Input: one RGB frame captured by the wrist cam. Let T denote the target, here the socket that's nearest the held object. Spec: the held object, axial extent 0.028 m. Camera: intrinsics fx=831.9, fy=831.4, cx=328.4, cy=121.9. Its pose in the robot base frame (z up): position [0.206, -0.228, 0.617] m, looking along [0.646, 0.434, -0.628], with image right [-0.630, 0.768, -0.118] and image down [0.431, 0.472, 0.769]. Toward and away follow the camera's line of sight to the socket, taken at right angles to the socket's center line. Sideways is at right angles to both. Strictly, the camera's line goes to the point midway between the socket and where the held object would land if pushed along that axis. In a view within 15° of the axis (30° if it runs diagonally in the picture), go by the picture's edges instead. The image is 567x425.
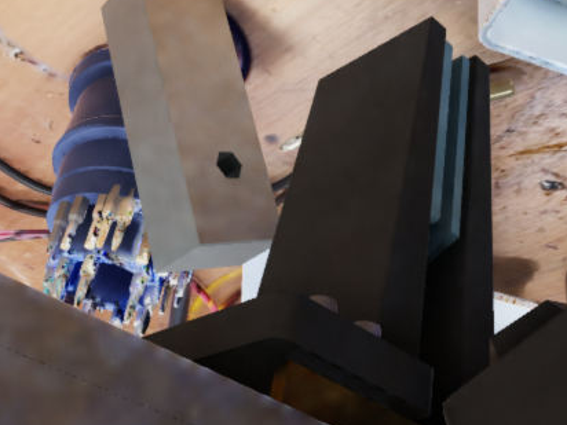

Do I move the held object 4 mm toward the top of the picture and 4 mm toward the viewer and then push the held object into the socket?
Not yet. That move goes the wrong way. Tilt the held object's tail end 5° toward the top of the picture, pivoting on its leading end. Shift the held object 4 mm toward the top of the picture and 4 mm away from the viewer. Then guide it straight in.

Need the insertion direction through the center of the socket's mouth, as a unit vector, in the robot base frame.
[1.00, 0.00, 0.00]

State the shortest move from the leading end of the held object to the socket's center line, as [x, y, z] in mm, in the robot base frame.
[0.0, -0.9, -5.8]

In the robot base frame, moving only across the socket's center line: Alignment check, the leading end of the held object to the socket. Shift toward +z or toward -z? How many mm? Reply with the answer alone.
6 mm -z

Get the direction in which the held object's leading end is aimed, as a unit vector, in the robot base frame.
[1.00, -0.08, -0.05]
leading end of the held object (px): (280, 149)
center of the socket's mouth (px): (229, 165)
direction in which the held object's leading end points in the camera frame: [-0.68, 0.35, 0.64]

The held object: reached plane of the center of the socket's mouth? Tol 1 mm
no
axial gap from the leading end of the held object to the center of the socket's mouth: 21 mm
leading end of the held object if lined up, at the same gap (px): (281, 127)
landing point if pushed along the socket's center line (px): (227, 186)
